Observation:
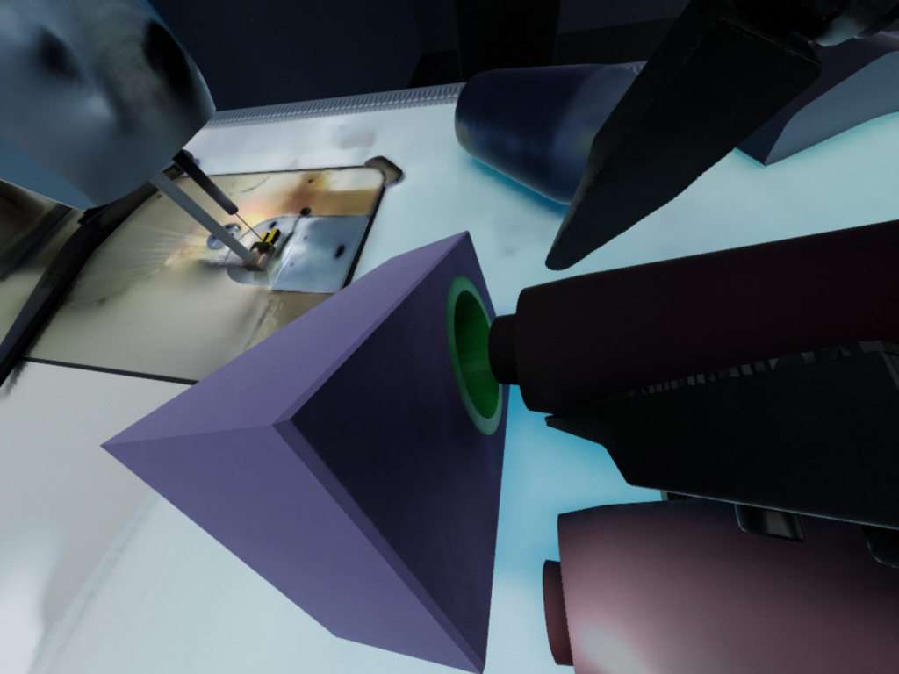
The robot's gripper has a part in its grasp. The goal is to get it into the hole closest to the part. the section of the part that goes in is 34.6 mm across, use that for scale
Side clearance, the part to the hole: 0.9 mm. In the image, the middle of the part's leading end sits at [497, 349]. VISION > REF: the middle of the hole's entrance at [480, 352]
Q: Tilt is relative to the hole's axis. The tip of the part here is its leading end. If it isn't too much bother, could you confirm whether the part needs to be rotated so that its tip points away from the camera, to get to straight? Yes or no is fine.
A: No

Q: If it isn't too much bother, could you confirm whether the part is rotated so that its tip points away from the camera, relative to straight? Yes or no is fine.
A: Yes

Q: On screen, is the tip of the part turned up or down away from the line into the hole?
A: up

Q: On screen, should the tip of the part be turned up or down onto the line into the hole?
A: down

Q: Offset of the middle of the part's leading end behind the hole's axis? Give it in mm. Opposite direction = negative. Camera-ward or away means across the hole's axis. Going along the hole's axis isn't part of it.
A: +0.1

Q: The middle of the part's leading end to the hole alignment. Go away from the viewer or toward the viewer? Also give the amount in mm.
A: 0.1 mm toward

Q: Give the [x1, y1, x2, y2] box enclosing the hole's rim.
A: [454, 290, 498, 418]

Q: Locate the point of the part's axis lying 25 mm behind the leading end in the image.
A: [598, 345]

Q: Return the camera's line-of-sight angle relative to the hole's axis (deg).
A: 74

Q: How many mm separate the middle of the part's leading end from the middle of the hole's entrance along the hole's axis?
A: 5.1 mm

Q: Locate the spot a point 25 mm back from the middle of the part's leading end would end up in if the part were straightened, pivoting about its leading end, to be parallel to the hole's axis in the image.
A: [596, 331]

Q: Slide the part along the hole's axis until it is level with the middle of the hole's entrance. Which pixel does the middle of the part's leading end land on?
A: [480, 353]
